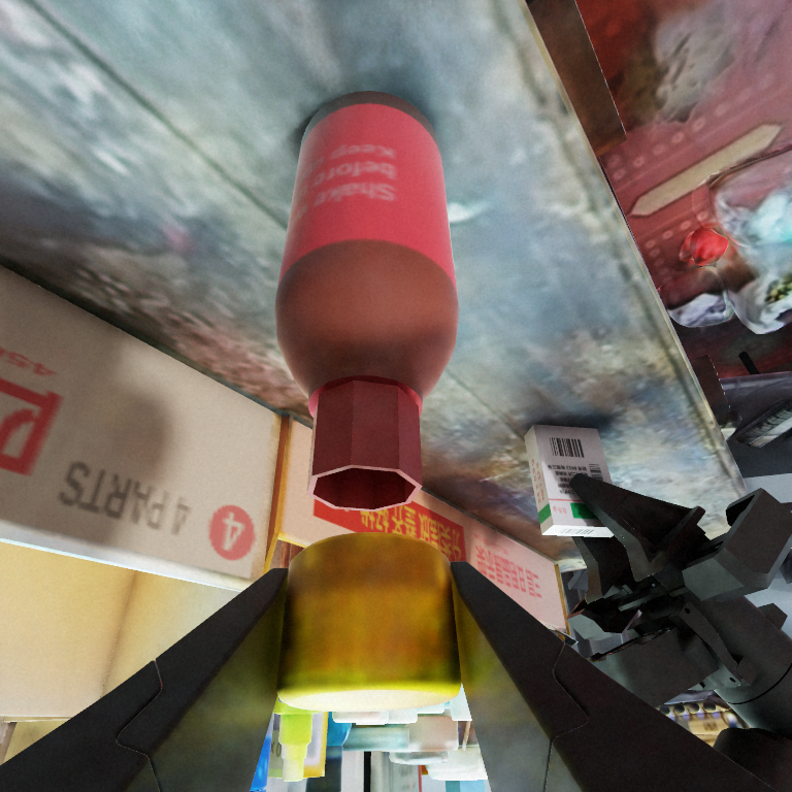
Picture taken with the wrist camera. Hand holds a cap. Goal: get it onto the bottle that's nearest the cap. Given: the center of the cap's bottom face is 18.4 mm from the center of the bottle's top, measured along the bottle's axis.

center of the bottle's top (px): (363, 490)
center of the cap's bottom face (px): (370, 559)
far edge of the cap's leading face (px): (369, 584)
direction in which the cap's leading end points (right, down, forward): [-0.03, -0.79, 0.61]
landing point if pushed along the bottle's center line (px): (371, 480)
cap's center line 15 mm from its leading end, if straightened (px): (369, 635)
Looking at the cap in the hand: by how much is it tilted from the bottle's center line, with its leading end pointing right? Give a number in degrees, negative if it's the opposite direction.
-1
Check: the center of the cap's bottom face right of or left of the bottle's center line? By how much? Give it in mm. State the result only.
1.7 mm right
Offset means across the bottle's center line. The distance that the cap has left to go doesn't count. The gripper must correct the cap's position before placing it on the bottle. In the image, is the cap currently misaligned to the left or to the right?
To the right
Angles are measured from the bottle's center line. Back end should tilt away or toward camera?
away
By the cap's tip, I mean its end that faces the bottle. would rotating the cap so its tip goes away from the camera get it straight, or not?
no
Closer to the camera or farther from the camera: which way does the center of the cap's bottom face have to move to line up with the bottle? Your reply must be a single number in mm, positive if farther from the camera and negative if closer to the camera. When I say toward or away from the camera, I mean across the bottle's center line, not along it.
5.7
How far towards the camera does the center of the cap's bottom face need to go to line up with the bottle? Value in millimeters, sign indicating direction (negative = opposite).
-5.7
